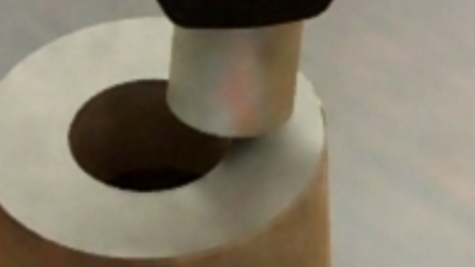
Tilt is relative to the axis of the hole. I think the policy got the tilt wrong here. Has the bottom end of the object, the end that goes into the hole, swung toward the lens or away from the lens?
toward
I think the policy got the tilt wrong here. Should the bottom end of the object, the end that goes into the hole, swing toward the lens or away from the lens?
away
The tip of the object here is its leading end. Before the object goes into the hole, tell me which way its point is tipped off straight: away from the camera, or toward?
Toward
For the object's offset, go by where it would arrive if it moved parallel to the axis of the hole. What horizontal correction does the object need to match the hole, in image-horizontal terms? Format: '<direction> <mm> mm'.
left 7.9 mm
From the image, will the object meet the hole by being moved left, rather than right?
Yes
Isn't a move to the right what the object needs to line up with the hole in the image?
No
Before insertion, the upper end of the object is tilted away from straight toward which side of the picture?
Right
